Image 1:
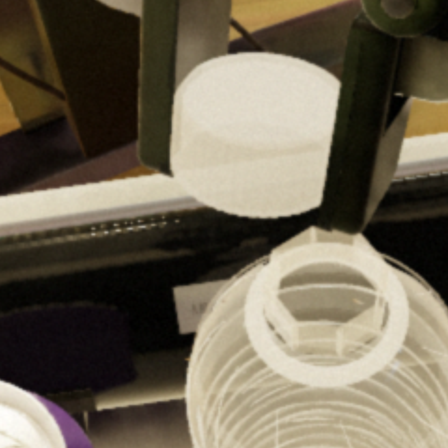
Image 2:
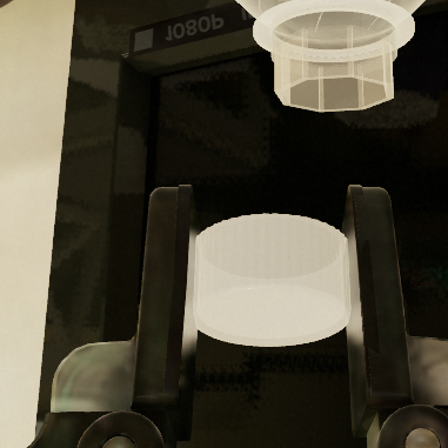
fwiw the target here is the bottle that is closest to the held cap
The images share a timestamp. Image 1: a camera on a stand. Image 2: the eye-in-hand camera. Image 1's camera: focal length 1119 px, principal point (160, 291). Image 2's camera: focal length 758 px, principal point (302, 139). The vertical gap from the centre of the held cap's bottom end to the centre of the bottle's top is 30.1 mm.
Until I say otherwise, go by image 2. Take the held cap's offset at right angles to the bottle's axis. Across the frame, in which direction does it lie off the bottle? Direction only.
left
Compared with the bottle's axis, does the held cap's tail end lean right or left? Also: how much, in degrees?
Right, 1 degree
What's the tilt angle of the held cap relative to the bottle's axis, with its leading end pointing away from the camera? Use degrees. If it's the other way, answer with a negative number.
20
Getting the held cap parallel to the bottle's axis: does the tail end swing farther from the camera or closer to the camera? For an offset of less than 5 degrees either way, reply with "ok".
Farther
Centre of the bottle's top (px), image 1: (326, 278)
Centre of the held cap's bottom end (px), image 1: (256, 164)
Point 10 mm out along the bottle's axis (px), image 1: (326, 250)
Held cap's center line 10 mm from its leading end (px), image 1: (261, 114)
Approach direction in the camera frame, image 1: [0.12, 0.50, 0.86]
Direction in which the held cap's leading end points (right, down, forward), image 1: [-0.02, 0.74, 0.67]
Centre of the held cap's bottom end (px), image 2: (271, 250)
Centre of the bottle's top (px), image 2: (335, 94)
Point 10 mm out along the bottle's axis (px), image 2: (336, 144)
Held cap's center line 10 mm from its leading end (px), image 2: (271, 302)
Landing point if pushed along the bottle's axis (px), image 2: (271, 94)
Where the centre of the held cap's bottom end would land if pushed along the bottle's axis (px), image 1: (264, 258)
